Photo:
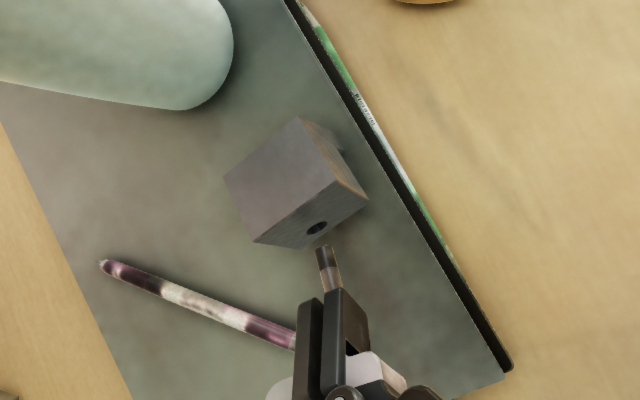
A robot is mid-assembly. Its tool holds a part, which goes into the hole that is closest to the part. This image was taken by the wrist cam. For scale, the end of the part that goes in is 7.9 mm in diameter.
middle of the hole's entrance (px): (316, 228)
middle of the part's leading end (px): (322, 247)
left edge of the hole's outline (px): (306, 233)
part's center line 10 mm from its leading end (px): (328, 269)
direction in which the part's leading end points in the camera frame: [-0.24, -0.84, 0.48]
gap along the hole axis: 9.3 mm
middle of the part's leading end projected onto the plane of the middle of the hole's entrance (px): (313, 229)
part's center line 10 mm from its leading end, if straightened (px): (333, 268)
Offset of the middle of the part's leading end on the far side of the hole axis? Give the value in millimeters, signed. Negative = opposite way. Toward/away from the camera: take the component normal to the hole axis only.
-0.4
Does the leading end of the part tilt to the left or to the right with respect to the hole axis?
right
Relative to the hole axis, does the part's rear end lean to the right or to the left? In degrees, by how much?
left, 13 degrees
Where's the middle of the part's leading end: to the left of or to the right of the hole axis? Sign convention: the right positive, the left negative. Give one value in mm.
-1.8
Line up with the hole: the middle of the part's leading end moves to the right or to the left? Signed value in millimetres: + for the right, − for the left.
1.8
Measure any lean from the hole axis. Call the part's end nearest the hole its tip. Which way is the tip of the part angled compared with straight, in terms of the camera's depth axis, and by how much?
Away from the camera, 6°
